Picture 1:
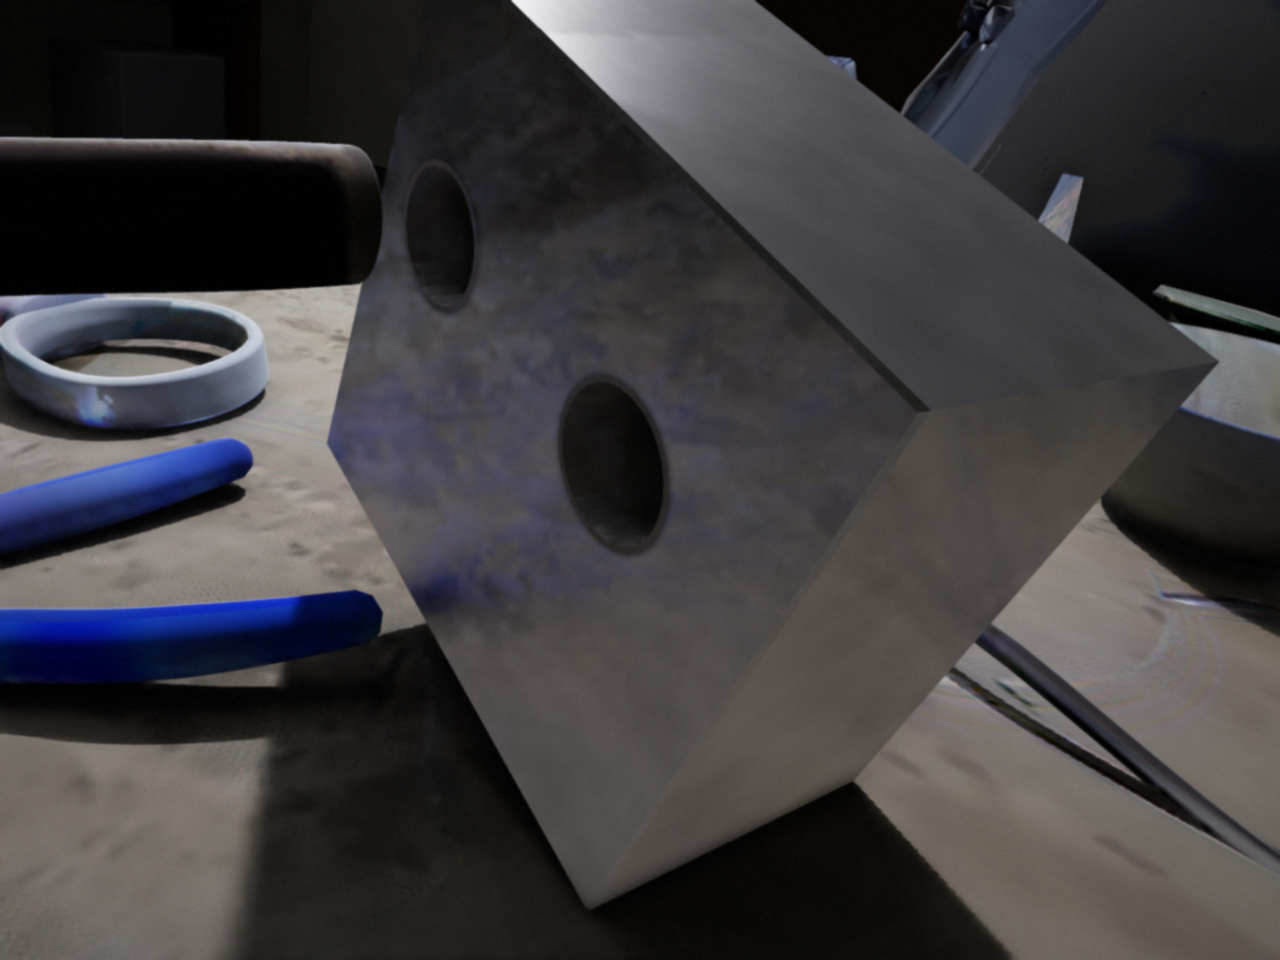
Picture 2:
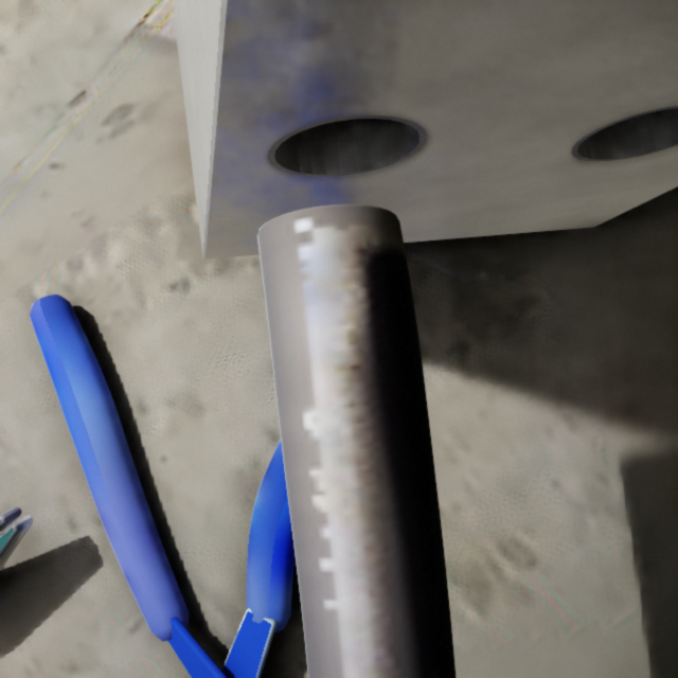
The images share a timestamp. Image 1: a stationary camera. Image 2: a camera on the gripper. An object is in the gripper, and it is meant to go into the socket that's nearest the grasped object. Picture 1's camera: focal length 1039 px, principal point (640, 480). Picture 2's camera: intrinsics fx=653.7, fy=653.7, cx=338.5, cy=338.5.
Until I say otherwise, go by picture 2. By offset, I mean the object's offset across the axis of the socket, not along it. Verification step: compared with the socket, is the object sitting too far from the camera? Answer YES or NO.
NO
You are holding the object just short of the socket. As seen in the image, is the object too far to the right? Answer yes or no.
No
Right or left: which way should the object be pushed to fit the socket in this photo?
It should be pushed to the right.
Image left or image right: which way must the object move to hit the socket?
Image right
